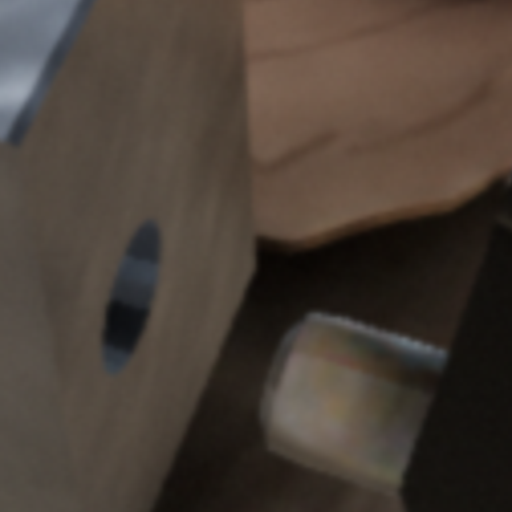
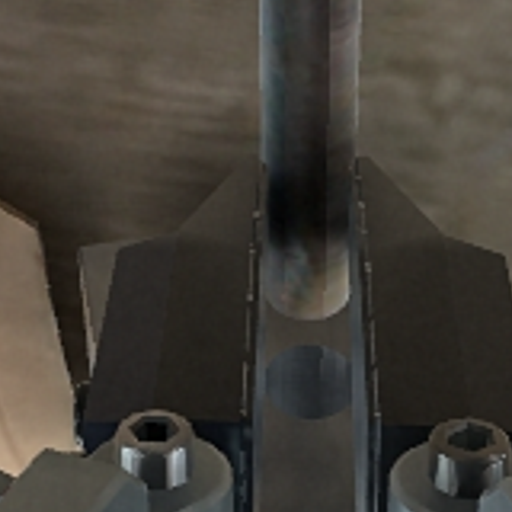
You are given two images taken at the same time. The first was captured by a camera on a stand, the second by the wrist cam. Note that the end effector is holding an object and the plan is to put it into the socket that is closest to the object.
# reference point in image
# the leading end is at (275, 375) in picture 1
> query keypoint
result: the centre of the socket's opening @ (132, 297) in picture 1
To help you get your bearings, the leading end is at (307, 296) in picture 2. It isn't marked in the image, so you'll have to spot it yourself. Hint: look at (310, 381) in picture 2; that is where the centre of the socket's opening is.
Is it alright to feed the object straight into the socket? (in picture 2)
Not yet. Tilt the object's tail end 5° toward the viewer, pivoting on its leading end. Move the object 3.6 mm toward the viewer. Then guide it straight in.
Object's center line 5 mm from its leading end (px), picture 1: (353, 401)
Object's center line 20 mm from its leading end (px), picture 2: (309, 148)
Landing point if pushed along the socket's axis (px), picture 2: (306, 354)
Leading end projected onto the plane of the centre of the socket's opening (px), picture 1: (134, 336)

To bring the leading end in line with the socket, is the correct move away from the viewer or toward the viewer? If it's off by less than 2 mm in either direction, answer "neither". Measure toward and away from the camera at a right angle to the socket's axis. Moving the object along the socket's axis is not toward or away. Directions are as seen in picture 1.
Toward

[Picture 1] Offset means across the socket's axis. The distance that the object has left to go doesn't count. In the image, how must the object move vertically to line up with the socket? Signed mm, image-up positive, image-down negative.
+2.3 mm

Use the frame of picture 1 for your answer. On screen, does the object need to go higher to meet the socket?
Yes
